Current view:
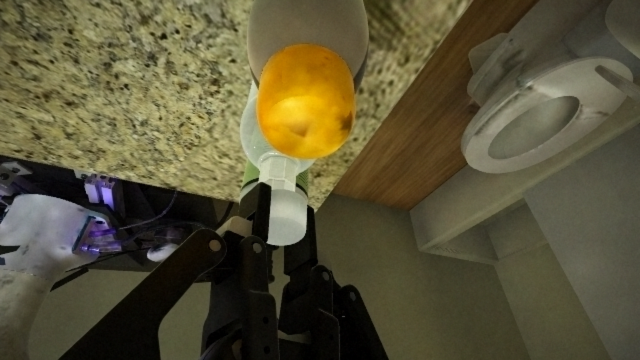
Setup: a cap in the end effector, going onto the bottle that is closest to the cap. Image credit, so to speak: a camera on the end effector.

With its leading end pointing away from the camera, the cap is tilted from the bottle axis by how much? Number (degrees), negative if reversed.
+4.8

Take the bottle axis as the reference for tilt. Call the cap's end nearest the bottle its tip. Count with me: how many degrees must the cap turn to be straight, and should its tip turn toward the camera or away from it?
4.8 degrees, toward the camera.

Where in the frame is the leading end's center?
(282, 205)

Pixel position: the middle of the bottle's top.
(276, 188)

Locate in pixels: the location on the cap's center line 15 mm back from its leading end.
(280, 227)

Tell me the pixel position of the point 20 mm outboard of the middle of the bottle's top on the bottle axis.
(273, 217)

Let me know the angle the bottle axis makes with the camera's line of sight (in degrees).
54.5°

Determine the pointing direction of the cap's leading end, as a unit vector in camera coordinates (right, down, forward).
[-0.02, -0.74, 0.68]

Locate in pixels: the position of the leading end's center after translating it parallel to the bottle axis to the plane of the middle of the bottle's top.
(283, 187)

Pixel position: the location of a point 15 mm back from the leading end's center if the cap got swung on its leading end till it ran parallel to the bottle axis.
(279, 228)

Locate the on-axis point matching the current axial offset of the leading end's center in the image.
(274, 206)

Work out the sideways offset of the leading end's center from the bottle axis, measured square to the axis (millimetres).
4.4 mm
